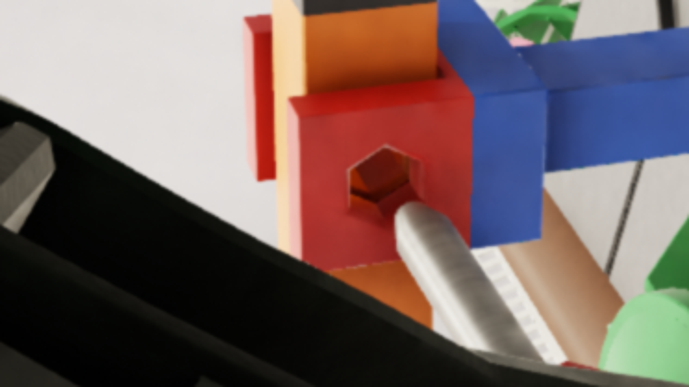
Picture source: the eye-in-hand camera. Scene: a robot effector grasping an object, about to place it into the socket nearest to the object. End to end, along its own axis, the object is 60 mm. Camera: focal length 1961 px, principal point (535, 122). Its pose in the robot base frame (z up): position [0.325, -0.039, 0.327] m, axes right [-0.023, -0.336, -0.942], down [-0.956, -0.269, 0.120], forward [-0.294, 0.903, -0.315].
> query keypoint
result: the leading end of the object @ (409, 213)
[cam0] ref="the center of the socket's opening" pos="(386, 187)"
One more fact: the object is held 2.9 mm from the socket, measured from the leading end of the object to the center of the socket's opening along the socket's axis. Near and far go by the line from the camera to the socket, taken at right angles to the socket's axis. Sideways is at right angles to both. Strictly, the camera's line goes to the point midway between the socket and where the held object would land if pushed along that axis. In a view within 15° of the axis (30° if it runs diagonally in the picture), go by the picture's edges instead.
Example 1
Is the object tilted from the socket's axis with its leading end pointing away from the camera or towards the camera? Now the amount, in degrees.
10° towards

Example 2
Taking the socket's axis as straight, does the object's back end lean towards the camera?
no

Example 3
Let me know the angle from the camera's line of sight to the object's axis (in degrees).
44

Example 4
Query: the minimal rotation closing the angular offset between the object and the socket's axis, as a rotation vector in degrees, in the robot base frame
[-6, 1, 9]

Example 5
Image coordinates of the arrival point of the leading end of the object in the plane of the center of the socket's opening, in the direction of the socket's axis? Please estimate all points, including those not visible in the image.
(401, 199)

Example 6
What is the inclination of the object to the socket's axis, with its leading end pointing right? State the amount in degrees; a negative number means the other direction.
-1

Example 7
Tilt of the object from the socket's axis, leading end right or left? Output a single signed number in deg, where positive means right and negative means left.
-1

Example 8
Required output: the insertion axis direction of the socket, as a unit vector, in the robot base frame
[0.18, 0.98, 0.01]

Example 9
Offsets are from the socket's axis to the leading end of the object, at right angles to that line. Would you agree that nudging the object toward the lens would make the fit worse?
No

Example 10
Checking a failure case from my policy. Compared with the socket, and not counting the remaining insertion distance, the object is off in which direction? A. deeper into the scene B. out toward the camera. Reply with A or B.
A

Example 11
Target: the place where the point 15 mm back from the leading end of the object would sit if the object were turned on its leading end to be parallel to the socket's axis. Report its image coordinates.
(455, 289)

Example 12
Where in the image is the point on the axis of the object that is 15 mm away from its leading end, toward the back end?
(469, 305)

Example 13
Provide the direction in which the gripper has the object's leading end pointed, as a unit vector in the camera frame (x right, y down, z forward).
[-0.42, -0.55, 0.72]

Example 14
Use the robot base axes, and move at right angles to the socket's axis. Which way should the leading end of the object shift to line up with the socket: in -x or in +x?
+x
